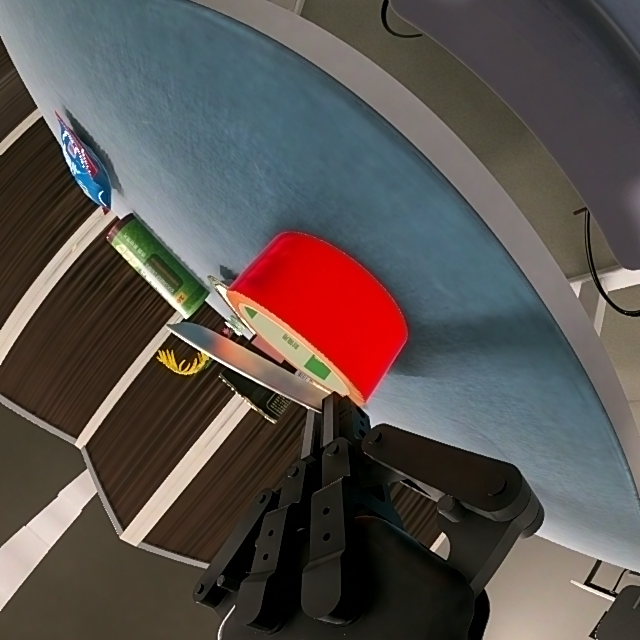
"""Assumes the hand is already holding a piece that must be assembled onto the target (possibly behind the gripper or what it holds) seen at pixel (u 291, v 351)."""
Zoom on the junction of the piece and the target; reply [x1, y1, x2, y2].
[160, 220, 430, 490]
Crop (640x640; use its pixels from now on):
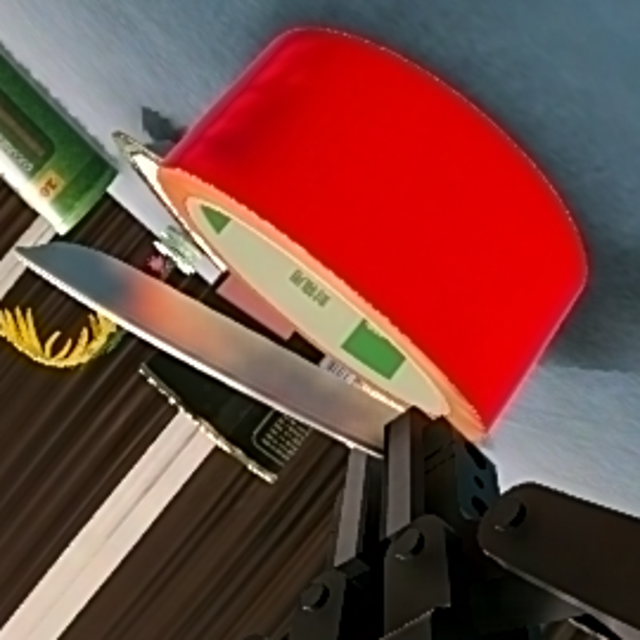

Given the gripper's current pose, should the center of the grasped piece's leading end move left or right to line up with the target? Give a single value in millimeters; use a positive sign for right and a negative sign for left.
4.5

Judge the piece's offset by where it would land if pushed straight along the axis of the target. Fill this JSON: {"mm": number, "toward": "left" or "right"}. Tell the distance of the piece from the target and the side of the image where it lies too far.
{"mm": 4.5, "toward": "left"}

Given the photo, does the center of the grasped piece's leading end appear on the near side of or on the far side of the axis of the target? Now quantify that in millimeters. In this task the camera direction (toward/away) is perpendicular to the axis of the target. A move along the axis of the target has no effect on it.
Hard to tell from this view: probably between 18.0 mm to the far side and 34.0 mm to the far side. A closer look or another angle would help.

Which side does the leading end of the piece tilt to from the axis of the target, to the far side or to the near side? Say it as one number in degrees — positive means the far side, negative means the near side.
-3.1

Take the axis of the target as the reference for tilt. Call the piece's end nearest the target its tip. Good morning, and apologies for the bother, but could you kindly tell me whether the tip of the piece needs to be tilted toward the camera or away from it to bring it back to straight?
Away

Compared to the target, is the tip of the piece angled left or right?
Left.

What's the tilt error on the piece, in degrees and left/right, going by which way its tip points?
11.6° left
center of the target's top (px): [311, 312]
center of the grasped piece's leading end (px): [264, 342]
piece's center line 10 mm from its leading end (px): [247, 374]
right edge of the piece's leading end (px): [440, 433]
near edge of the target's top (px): [342, 281]
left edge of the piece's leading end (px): [90, 246]
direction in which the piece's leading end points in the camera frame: [0.45, -0.86, 0.22]
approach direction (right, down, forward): [0.61, -0.74, 0.28]
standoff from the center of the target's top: 10.9 mm
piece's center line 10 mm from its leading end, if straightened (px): [240, 370]
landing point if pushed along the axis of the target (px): [288, 312]
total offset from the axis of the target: 28.4 mm
